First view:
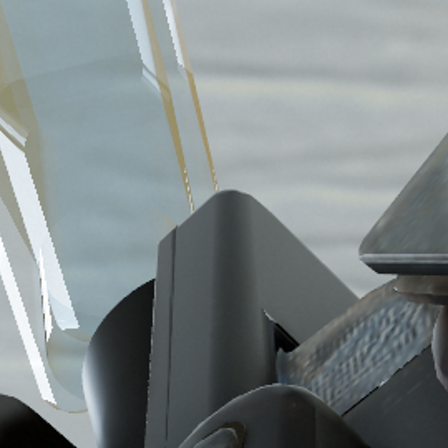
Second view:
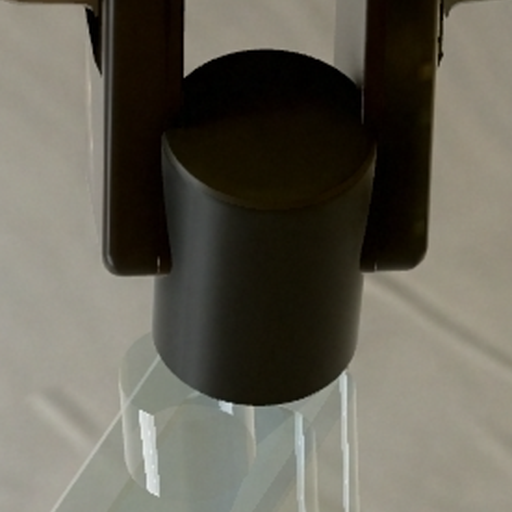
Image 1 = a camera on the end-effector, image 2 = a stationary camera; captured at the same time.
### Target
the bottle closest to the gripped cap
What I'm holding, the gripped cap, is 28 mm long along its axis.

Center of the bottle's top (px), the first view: (124, 348)
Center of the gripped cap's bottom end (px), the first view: (207, 363)
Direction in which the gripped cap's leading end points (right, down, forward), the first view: [-0.17, -0.52, 0.84]
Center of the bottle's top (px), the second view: (184, 371)
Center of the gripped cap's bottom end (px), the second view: (254, 326)
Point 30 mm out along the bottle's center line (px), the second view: (169, 145)
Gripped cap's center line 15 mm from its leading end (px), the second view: (262, 218)
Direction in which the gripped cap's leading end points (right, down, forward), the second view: [0.02, 0.65, 0.76]
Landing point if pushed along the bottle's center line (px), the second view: (257, 375)
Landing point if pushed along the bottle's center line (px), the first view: (196, 307)
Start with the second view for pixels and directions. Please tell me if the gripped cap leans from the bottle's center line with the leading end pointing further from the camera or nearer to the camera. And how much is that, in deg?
2 degrees further
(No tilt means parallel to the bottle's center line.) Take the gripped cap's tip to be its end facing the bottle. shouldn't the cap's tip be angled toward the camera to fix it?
yes
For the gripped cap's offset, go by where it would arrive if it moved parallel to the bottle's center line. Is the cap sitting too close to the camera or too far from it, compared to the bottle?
Too close
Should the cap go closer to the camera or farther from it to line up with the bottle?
Farther
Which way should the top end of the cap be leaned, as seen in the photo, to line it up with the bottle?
Left
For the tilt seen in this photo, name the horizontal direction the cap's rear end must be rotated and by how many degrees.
Left, 5°
